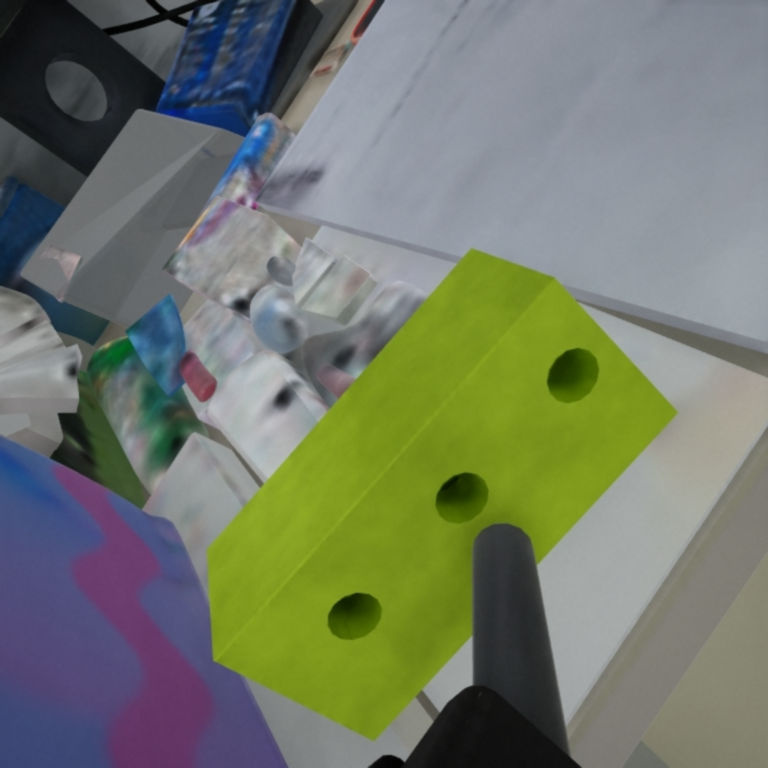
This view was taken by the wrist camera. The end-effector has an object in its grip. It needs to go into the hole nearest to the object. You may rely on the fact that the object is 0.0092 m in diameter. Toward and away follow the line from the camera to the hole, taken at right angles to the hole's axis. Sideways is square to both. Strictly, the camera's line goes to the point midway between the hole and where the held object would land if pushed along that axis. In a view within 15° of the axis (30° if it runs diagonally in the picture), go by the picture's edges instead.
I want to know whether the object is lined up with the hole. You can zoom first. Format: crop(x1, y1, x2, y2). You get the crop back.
crop(368, 368, 768, 768)
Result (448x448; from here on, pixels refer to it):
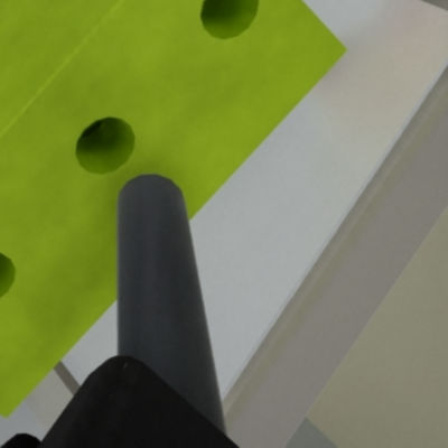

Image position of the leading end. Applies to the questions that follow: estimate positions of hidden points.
(150, 201)

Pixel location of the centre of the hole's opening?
(105, 146)

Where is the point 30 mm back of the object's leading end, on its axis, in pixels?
(164, 357)

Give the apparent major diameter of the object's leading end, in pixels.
68 px

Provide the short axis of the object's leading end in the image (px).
59 px

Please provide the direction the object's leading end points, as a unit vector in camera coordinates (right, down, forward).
[0.12, -0.27, 0.96]

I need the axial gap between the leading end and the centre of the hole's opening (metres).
0.0156 m

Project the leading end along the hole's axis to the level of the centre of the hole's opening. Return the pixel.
(106, 145)

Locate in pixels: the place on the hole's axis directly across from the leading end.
(149, 201)

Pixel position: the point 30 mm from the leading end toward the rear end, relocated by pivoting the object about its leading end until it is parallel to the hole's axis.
(282, 367)

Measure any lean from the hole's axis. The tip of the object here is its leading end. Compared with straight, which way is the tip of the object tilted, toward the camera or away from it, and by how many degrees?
Away from the camera, 17°

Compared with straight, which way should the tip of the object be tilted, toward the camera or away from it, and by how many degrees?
Toward the camera, 17°

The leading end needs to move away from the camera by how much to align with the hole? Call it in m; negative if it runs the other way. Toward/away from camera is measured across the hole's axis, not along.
-0.0001

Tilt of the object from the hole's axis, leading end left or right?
right

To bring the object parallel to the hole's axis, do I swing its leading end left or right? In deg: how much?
left, 16 deg

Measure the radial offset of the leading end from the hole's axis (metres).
0.0002 m
